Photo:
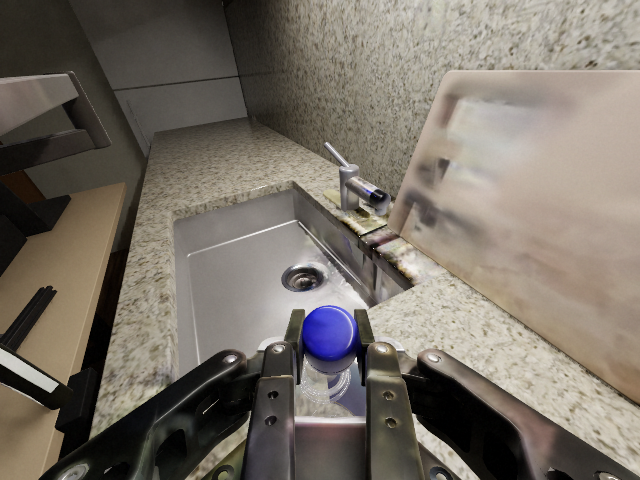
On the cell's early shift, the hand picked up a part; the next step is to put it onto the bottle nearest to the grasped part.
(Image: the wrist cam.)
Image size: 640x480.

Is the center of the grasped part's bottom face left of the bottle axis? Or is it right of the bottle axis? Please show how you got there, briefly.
Bottom at (330, 346), bottle at (320, 352)
Gap along the axis ≈ 8.7 mm
Pushed straight on, it lands at (331, 354)
Its miss has a component of 10.5 px right
Scale that way ≈ 1.66 px/mm
Offset = 10.5 / 1.66 = 6.3 mm
Answer: right
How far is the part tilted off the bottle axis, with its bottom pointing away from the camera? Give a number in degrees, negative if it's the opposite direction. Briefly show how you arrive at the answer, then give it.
Bottom at (330, 346)
20 mm back along its center line: (329, 331)
If it were straight, that would be at (328, 325)
The difference has a component of 5.6 px towards the camera
At about 1.65 px/mm, that's 5.6 / 1.65 = 3.4 mm
Its back end leans asin(3.4 / 20) = 10° that way, so its bottom points away from the camera
Answer: 10
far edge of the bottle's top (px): (318, 334)
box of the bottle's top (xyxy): [299, 334, 341, 373]
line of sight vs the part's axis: 21°
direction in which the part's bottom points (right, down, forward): [0.07, 0.70, 0.71]
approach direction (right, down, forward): [0.08, 0.81, 0.59]
